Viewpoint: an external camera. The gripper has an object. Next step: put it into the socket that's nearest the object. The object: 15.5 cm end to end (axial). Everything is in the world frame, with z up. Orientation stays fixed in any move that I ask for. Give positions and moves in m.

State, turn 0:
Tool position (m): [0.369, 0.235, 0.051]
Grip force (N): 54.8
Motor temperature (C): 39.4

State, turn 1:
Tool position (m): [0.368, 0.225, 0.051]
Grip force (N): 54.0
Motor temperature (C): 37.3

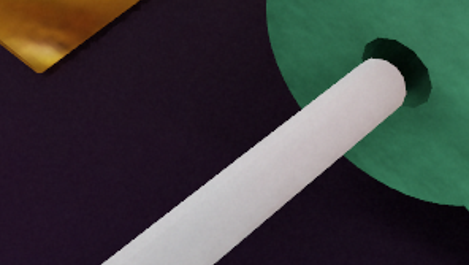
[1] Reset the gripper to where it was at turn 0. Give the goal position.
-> [0.369, 0.235, 0.051]

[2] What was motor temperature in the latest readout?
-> 37.3 C
